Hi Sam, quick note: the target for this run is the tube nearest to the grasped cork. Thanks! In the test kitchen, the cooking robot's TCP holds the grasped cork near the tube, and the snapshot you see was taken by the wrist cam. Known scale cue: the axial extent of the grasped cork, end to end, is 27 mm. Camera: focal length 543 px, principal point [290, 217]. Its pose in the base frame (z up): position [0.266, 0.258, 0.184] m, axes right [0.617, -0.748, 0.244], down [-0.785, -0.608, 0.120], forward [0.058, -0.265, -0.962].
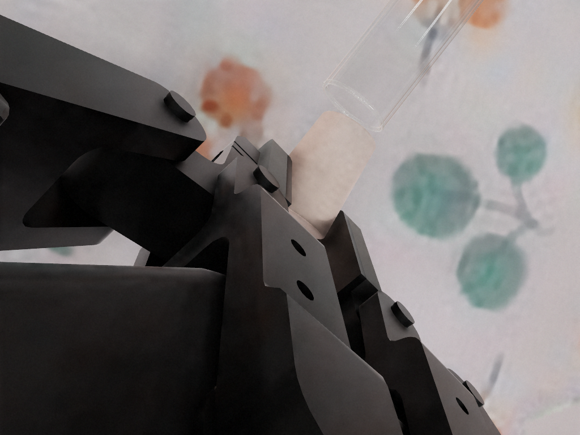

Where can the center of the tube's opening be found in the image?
[351, 108]

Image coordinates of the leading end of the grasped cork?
[349, 130]

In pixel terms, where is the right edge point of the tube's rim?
[377, 128]

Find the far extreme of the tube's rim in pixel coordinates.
[346, 115]

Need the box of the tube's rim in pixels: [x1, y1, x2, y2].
[325, 85, 378, 129]

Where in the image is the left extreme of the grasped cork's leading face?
[323, 111]

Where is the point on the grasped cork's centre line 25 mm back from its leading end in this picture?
[294, 211]

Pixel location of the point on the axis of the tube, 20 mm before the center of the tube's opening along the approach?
[304, 168]

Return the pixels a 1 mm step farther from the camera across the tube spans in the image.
1.1

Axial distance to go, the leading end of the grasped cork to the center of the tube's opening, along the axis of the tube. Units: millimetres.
6.1 mm

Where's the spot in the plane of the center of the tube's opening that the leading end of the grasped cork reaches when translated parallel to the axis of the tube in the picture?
[364, 111]

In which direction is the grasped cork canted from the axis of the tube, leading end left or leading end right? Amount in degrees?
Left, 4 deg

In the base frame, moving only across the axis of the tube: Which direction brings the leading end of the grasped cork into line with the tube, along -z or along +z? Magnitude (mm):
-z, 4.9 mm

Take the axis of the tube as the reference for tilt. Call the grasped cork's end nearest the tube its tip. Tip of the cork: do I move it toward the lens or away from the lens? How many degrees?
Toward the lens, 6°

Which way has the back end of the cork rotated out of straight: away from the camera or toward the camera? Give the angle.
Toward the camera, 6°

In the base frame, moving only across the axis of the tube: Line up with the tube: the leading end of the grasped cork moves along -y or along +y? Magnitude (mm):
+y, 1.9 mm

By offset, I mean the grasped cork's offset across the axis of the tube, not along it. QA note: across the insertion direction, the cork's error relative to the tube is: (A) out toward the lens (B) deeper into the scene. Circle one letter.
A

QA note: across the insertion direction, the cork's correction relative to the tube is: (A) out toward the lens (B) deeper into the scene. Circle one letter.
B

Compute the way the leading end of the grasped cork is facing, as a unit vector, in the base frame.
[0.99, 0.04, -0.12]

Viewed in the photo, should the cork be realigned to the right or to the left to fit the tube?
Left

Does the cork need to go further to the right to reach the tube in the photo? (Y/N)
N

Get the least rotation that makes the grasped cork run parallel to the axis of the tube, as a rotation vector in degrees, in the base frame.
[0, -7, -2]

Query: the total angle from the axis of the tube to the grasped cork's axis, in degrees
7 deg
